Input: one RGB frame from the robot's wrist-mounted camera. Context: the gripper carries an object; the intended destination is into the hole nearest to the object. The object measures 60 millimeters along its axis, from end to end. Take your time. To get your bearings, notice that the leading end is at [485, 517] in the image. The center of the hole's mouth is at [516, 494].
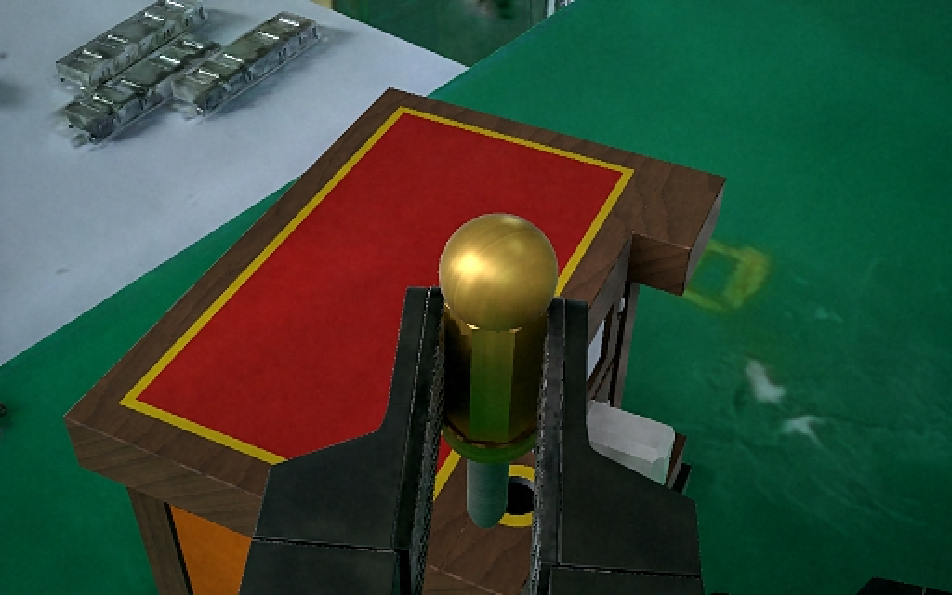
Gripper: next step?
Tilt the object's top 5 degrees away from the camera, pivoting on its leading end. Shift the object 5 mm right and 14 mm away from the camera. Then slide it straight in.
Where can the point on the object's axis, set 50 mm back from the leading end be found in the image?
[497, 290]
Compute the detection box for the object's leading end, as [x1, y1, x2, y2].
[469, 503, 502, 531]
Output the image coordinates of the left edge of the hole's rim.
[494, 493]
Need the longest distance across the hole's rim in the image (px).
43 px
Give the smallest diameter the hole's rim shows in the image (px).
34 px
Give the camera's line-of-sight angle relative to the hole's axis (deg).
38 degrees
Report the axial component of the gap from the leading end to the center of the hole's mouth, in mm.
13 mm
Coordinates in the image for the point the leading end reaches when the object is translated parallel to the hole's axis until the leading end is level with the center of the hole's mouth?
[483, 565]
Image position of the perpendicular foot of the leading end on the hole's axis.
[520, 446]
